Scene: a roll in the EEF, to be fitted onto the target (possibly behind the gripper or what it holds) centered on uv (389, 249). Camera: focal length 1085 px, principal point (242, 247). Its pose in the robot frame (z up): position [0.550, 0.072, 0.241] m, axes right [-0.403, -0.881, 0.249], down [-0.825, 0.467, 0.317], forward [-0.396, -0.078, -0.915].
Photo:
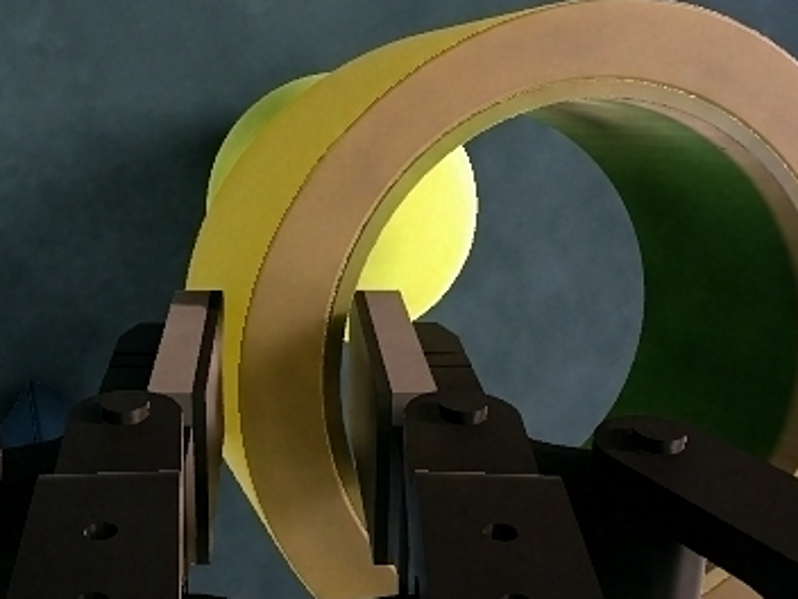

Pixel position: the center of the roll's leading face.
(460, 306)
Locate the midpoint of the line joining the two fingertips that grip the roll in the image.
(287, 372)
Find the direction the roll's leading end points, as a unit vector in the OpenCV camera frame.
[-0.20, -0.11, 0.97]
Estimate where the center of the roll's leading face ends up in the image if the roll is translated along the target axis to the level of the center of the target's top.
(389, 246)
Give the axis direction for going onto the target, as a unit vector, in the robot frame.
[0.00, 0.00, -1.00]
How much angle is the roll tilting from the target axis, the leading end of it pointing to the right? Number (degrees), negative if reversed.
3
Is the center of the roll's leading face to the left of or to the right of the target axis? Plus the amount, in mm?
0.0 mm
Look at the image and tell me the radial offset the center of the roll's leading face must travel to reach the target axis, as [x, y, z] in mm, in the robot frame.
[-0.6, 0.3, 0.0]
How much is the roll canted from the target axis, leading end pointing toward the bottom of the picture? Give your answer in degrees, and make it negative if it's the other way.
12
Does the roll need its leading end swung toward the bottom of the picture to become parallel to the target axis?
No
